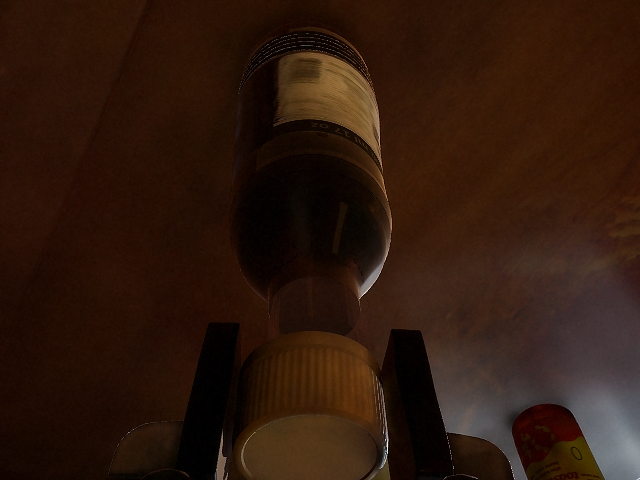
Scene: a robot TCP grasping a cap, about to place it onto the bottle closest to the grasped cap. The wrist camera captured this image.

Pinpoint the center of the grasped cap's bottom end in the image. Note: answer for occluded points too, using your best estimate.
(310, 381)
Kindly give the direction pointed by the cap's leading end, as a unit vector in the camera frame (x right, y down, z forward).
[-0.02, -0.58, 0.81]
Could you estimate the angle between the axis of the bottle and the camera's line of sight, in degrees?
46.6 deg
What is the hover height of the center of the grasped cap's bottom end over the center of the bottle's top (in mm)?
10.6 mm
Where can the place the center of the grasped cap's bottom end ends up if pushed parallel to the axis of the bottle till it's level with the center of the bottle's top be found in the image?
(309, 348)
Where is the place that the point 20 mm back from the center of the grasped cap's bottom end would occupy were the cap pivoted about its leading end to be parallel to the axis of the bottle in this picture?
(313, 458)
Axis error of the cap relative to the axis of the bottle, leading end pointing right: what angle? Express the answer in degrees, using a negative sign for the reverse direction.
1.3
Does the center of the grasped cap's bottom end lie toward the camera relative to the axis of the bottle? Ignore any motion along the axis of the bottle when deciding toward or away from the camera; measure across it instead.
Yes
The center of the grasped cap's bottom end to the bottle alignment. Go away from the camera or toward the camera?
Away
